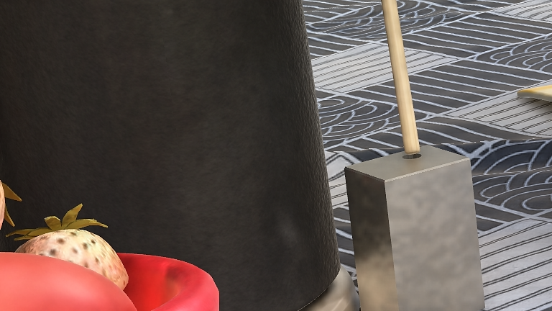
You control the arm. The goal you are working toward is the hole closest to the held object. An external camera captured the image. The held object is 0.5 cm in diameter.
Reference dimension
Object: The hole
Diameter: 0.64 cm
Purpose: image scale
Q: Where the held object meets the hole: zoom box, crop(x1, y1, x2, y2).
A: crop(360, 60, 480, 180)
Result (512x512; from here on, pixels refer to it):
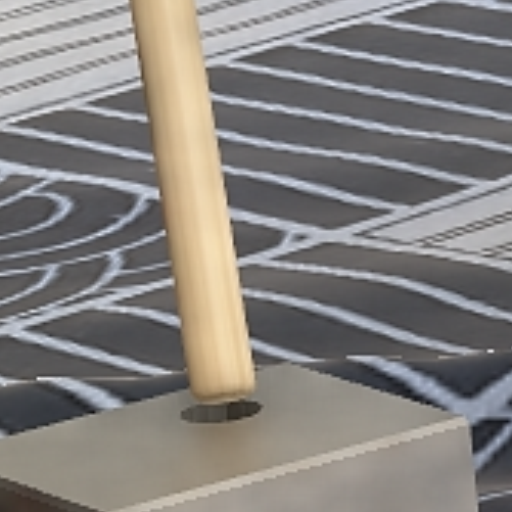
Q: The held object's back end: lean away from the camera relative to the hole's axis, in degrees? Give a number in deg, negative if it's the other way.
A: 25.5
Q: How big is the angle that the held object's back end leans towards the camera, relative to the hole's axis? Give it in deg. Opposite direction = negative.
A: -25.5
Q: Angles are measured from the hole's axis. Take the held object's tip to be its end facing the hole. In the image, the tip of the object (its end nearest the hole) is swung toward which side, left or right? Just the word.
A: right
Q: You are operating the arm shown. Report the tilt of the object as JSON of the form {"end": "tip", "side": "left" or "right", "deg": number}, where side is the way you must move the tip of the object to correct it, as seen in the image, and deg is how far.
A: {"end": "tip", "side": "left", "deg": 2.7}
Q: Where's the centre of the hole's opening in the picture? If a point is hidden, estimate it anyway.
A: (220, 411)
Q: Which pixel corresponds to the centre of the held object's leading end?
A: (224, 398)
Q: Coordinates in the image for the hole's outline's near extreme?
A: (222, 422)
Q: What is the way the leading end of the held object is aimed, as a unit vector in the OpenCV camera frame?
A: [0.14, 0.97, -0.19]
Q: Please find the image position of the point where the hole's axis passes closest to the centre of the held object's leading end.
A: (219, 399)
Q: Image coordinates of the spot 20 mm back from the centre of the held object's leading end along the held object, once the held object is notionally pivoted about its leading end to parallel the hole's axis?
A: (196, 141)
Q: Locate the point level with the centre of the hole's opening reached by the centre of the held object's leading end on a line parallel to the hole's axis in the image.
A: (226, 410)
